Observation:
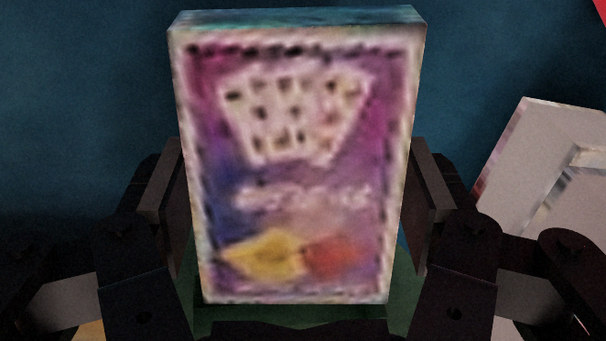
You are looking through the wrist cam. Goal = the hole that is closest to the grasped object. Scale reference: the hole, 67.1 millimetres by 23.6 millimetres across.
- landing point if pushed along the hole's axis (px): x=295, y=295
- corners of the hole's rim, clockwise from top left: x=193, y=275, x=369, y=264, x=389, y=316, x=192, y=334
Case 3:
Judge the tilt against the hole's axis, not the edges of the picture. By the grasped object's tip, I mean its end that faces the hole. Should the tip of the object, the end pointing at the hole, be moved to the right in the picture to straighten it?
No
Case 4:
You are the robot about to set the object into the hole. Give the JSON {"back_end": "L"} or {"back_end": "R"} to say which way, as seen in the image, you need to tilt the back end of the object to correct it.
{"back_end": "R"}
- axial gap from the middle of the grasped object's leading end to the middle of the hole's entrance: 5.3 mm
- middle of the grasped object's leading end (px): x=297, y=285
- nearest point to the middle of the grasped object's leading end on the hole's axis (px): x=292, y=285
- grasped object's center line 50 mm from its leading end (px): x=297, y=164
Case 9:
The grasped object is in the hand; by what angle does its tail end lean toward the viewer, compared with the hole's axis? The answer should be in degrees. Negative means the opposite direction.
-3
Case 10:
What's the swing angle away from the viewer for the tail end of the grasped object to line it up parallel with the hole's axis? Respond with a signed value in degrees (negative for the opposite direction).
-3
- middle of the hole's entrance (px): x=290, y=295
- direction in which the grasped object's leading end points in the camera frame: [-0.01, 0.87, 0.50]
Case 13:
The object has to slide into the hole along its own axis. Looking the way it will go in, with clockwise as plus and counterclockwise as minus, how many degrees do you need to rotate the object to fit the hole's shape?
-10°
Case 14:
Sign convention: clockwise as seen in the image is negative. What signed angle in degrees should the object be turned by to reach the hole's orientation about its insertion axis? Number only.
10
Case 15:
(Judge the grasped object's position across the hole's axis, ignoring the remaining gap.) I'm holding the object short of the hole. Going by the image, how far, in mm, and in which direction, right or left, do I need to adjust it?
1.7 mm, left
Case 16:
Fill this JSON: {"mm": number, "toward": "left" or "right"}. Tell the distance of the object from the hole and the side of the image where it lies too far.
{"mm": 1.7, "toward": "right"}
